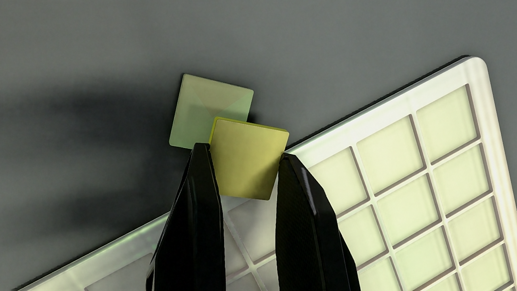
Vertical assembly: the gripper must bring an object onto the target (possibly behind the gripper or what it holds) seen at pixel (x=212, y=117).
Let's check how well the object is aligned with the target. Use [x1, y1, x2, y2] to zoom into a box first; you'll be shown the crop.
[150, 80, 350, 280]
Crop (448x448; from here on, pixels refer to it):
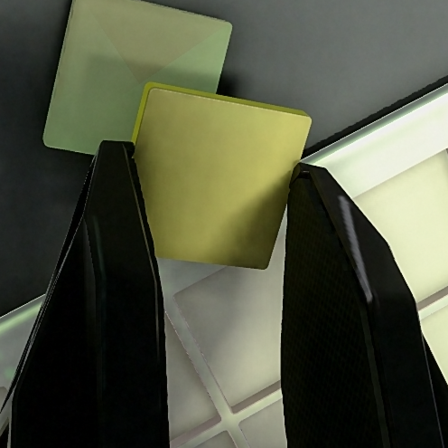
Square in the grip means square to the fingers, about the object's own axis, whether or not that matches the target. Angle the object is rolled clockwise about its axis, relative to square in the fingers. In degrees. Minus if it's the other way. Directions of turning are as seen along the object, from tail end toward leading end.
0
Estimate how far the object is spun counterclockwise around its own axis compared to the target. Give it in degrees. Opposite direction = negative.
0
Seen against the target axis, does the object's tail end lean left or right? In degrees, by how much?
2 deg right
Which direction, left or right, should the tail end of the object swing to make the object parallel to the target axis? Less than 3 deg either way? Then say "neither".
neither
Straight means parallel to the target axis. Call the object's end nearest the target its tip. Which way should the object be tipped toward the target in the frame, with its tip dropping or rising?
dropping
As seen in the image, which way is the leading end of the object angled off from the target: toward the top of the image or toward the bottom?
top
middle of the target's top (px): (139, 84)
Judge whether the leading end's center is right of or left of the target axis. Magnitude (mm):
7.7 mm right
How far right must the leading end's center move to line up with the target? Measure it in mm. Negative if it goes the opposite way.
-7.7
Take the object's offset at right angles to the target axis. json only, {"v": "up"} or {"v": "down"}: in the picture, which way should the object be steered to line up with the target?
{"v": "up"}
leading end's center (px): (206, 176)
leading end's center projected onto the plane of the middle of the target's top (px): (185, 151)
